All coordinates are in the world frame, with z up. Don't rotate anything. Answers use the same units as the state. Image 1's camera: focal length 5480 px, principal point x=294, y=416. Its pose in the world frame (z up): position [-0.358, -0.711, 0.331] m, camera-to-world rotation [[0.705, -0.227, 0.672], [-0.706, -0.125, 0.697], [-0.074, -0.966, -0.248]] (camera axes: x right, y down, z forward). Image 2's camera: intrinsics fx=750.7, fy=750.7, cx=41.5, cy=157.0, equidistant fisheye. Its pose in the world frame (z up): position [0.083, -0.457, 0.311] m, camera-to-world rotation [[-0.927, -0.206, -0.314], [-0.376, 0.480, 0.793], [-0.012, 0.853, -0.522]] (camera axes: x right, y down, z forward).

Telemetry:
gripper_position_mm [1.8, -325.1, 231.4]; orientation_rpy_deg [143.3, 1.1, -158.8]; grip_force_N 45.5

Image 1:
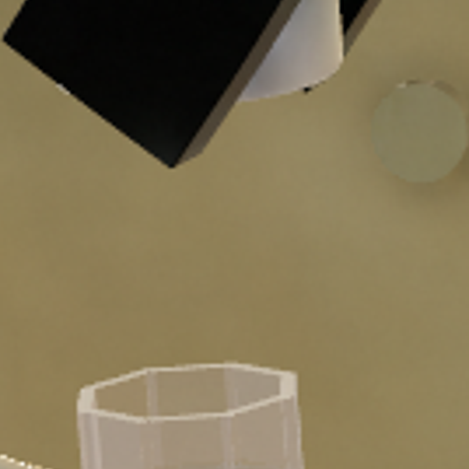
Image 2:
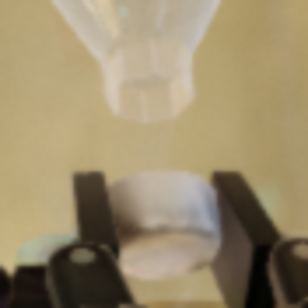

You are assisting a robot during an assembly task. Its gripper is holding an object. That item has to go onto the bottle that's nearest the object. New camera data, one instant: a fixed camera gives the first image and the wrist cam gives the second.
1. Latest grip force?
45.5 N
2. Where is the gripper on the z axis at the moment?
231.4 mm
